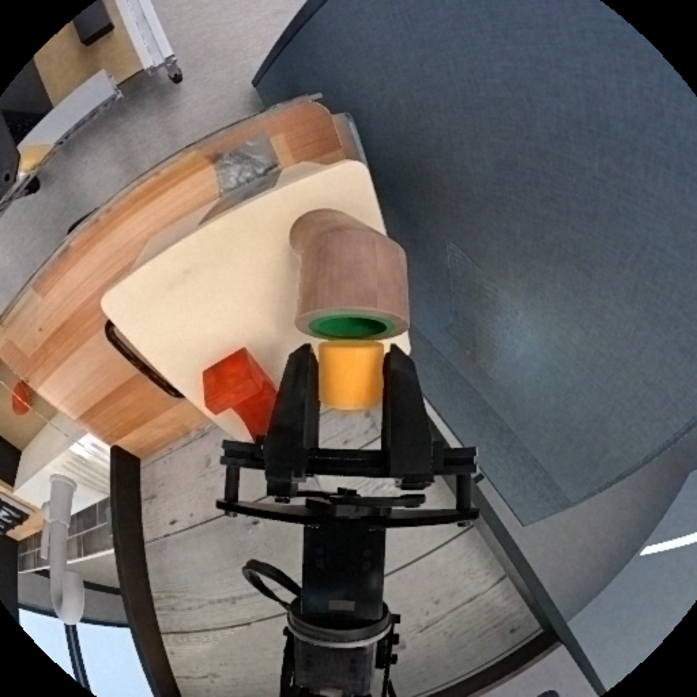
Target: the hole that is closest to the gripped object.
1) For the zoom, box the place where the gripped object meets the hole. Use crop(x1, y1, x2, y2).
crop(290, 260, 430, 400)
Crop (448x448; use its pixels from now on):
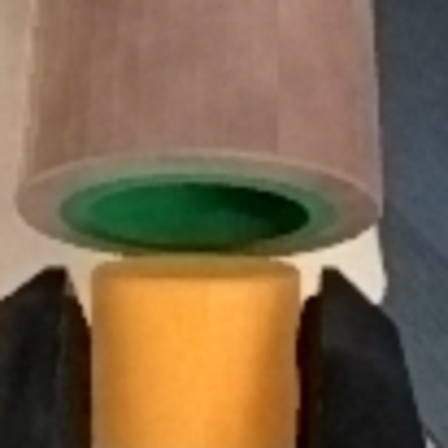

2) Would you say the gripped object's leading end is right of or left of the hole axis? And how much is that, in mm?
Left, 0.3 mm

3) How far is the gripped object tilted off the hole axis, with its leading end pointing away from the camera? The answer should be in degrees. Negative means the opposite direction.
-21

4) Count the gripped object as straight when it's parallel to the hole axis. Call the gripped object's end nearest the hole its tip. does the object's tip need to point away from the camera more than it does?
yes

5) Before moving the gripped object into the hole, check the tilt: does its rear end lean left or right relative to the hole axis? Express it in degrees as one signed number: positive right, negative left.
1

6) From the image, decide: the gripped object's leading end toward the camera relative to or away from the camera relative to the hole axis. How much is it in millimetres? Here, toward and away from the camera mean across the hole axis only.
Away, 4.8 mm

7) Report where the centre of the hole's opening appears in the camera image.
(198, 218)

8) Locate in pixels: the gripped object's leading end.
(195, 264)

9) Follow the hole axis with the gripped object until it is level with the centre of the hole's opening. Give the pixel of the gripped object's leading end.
(195, 228)

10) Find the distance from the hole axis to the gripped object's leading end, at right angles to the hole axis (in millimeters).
4.8 mm
